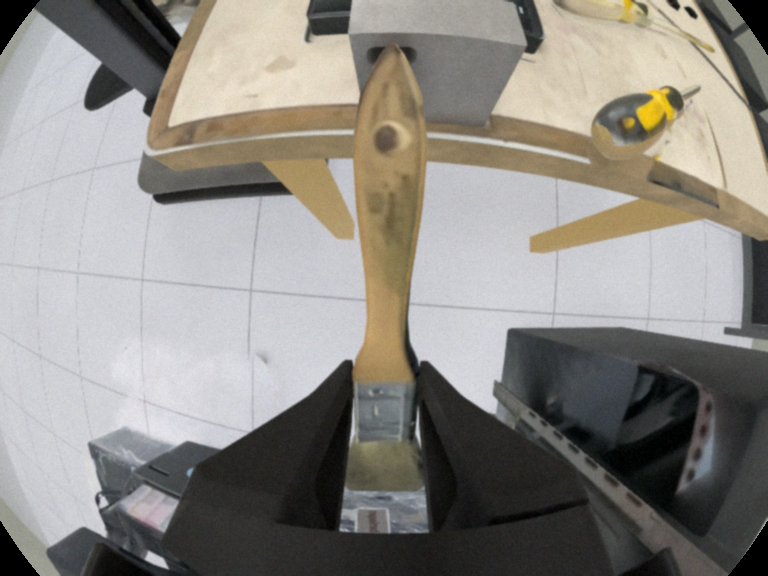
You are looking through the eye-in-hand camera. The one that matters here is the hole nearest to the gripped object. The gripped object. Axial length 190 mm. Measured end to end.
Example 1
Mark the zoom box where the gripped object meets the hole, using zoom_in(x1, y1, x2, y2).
zoom_in(240, 0, 500, 260)
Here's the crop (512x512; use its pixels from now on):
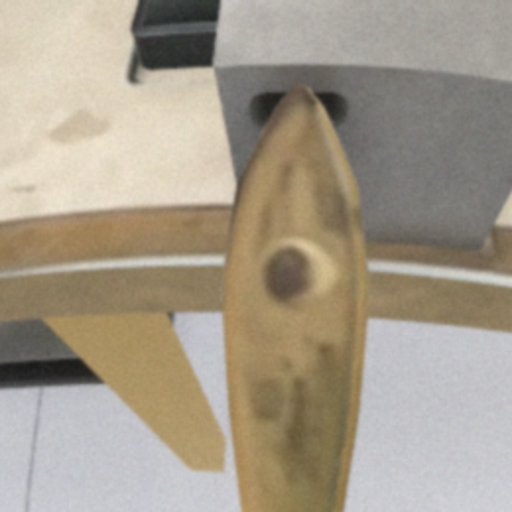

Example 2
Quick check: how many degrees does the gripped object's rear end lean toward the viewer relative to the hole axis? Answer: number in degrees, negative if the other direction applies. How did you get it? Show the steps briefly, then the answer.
If it were straight, the gripped object would be seen about 45° from end-on
It's seen about 63° from end-on
Its rear end leans 63 - 45 = 18° away from the viewer, so its leading end points toward the viewer
Answer: -18

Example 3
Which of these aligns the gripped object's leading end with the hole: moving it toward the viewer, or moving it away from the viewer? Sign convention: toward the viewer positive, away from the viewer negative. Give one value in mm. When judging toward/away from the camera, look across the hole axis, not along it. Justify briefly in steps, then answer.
Leading end at [299, 89], hole at [298, 111]
Gap along the axis ≈ 1.0 mm
Pushed straight in, it lands at [299, 85]
Its miss has a component of 25.1 px toward the viewer
Scale that way ≈ 3.82 px/mm
Offset = 25.1 / 3.82 = 6.6 mm
Answer: -6.6

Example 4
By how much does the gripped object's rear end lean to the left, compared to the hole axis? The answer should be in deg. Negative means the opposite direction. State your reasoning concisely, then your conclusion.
Leading end at [299, 89]
50 mm back along its center line: [295, 383]
If it were straight, that would be at [296, 366]
The difference has a component of 1.0 px to the left
At about 7.0 px/mm, that's 1.0 / 7.0 = 0.1 mm
Its rear end leans asin(0.1 / 50) = 0° that way
Answer: 0
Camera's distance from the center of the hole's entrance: 11.3 cm
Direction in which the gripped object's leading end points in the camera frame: [0.01, -0.95, -0.31]
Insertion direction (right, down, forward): [0.02, -1.00, 0.00]
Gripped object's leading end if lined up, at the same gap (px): [298, 114]
